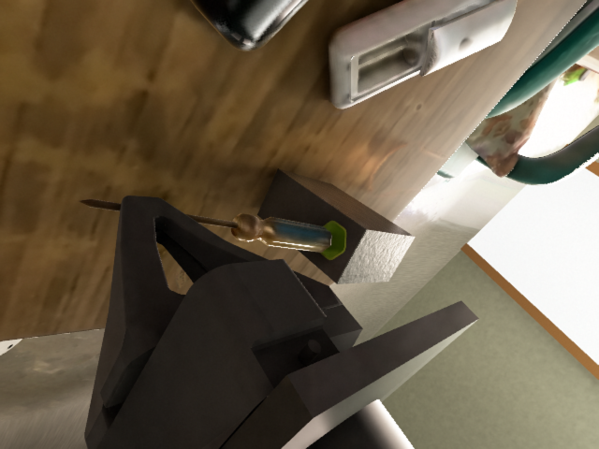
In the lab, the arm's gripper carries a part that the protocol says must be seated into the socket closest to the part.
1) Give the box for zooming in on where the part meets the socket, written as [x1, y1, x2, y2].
[260, 200, 370, 310]
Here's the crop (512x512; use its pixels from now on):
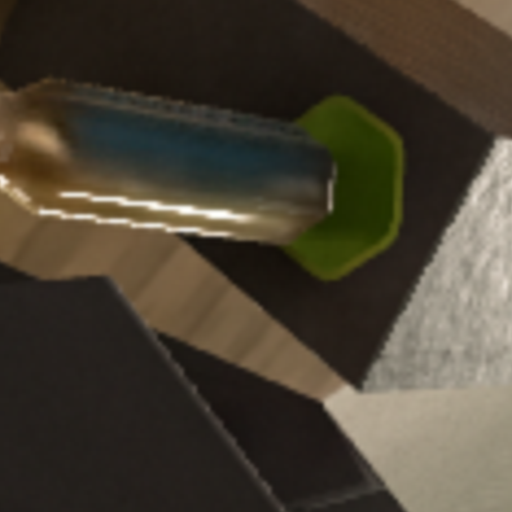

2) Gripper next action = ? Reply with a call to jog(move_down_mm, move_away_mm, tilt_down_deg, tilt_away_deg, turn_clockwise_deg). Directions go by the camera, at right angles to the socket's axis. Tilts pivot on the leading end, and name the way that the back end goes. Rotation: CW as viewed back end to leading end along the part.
jog(-0.2, -1.7, 2, -8, 0)
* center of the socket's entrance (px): [332, 187]
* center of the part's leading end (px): [309, 186]
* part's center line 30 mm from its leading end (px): [104, 155]
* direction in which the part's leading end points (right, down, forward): [0.75, 0.14, 0.64]
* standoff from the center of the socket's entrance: 2 mm
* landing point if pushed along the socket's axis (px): [321, 187]
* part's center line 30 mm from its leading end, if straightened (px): [130, 169]
